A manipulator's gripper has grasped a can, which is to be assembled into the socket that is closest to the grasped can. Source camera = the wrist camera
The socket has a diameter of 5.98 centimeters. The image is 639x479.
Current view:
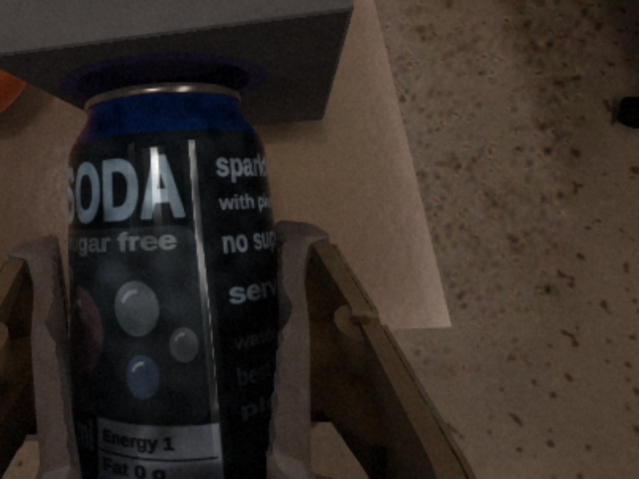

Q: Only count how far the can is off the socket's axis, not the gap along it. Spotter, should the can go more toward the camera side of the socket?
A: Yes

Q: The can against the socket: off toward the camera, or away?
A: away

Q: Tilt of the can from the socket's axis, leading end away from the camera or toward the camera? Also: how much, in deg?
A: toward, 1°

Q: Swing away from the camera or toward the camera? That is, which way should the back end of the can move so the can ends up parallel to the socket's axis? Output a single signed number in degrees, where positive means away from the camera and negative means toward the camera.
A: -1

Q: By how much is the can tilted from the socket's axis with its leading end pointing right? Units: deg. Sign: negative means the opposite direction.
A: -1

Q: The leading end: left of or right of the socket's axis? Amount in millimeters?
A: left, 0.4 mm

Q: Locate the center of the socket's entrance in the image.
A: [162, 85]

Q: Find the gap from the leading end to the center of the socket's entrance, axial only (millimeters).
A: 4.4 mm

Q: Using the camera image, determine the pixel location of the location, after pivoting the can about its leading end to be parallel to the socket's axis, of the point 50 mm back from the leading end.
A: [169, 257]

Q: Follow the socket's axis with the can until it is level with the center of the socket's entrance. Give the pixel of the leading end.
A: [161, 89]
